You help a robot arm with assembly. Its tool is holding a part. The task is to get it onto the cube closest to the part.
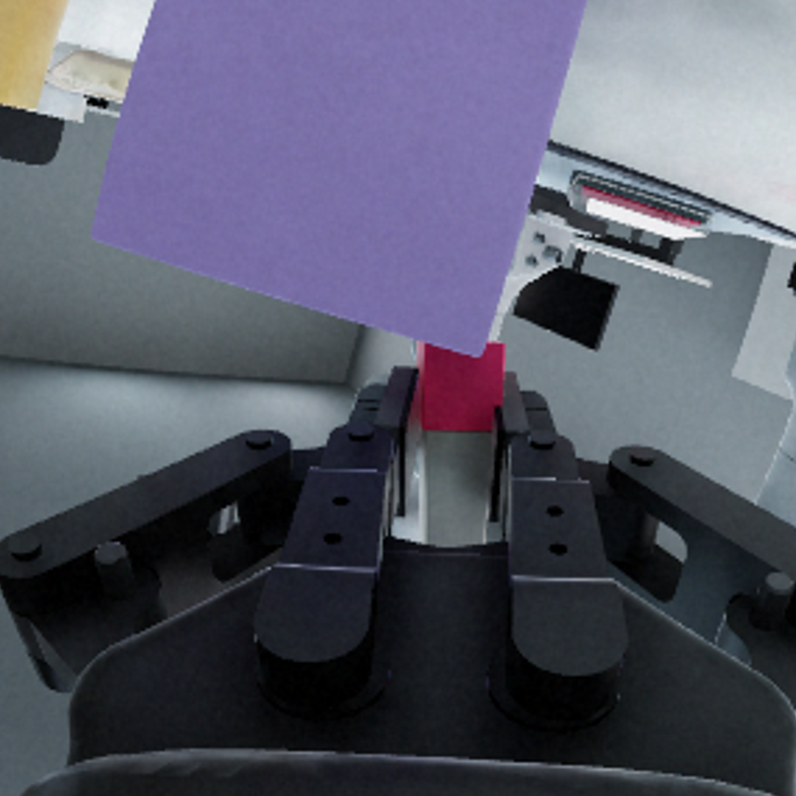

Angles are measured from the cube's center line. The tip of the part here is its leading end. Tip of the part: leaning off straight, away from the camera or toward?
Away

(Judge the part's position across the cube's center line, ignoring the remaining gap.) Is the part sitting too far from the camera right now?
Yes

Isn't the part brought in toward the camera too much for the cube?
No

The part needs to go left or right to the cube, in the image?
Left

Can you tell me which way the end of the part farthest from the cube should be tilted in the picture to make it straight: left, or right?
Left
